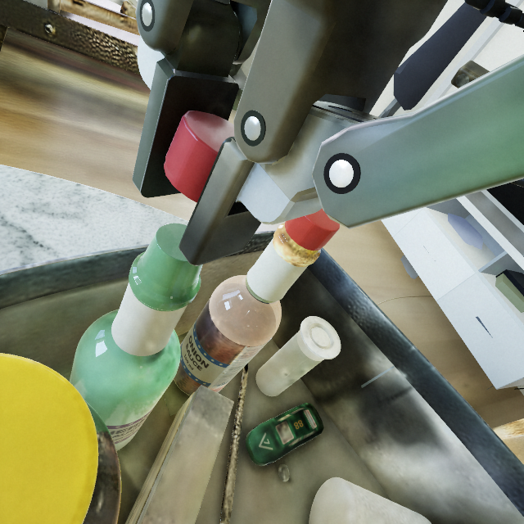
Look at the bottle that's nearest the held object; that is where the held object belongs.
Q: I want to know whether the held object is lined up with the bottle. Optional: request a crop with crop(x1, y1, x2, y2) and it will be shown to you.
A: crop(70, 80, 300, 310)
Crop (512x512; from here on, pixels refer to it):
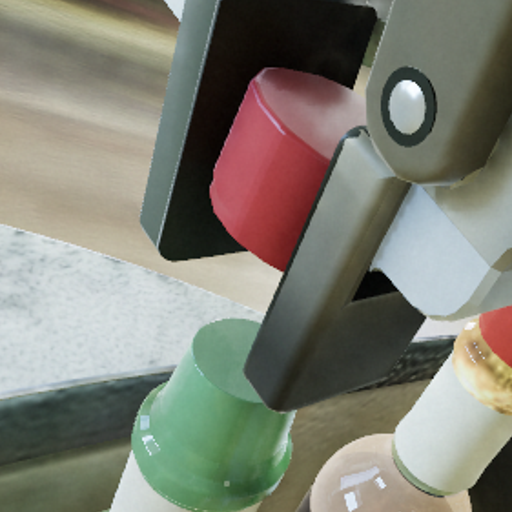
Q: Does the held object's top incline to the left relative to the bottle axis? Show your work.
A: Lower end at (299, 227)
10 mm back along its center line: (335, 161)
If it were straight, that would be at (329, 160)
The difference has a component of 5.9 px to the right
At about 8.79 px/mm, that's 5.9 / 8.79 = 0.7 mm
Its top leans asin(0.7 / 10) = 4° that way, so its lower end points to the left
So: no
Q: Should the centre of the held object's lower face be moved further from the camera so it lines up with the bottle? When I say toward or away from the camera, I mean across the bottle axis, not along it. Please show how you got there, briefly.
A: Lower end at (299, 227), bottle at (251, 358)
Gap along the axis ≈ 25.1 mm
Pushed straight on, it lands at (241, 361)
Its miss has a component of 6.5 px nearer to the camera
Scale that way ≈ 4.55 px/mm
Offset = 6.5 / 4.55 = 1.4 mm
So: yes
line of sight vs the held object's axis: 61 degrees
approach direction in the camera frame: [-0.46, 0.64, 0.62]
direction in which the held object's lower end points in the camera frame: [-0.52, 0.63, 0.57]
